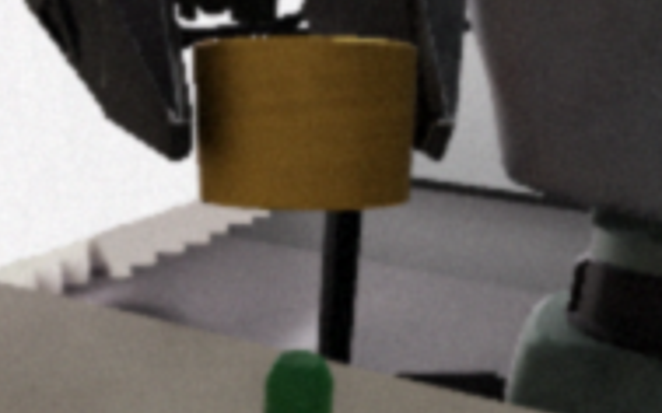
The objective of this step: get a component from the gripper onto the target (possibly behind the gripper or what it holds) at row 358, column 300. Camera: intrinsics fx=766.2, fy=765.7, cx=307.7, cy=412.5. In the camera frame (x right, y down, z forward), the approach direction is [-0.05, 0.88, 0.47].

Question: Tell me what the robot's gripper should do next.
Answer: Tilt the component's top 2° right and 7° toward the camera, pivoting on its bottom. Shift the component 7 mm toward the camera. Then slide it straight on.
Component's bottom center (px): (304, 199)
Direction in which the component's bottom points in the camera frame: [-0.01, 0.93, 0.36]
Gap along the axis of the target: 18 mm
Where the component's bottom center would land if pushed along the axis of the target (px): (297, 335)
